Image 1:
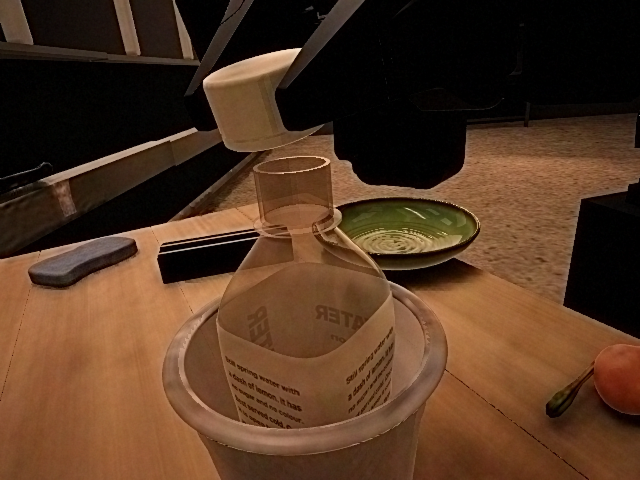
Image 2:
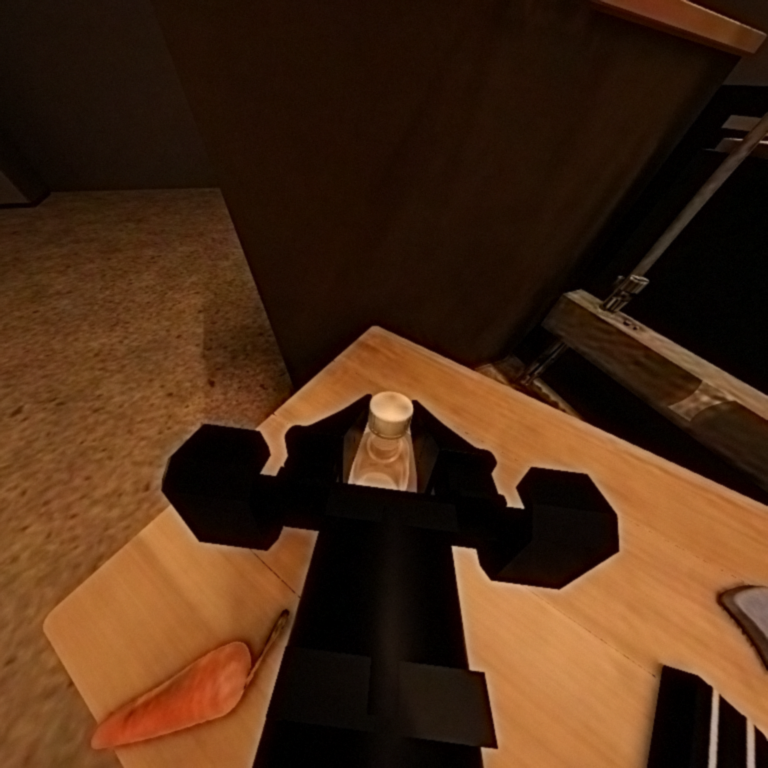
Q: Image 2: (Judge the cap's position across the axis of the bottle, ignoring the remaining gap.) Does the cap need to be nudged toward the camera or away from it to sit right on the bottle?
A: Toward it

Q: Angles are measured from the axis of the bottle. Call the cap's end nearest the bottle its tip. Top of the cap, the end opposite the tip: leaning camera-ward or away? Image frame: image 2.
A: Away
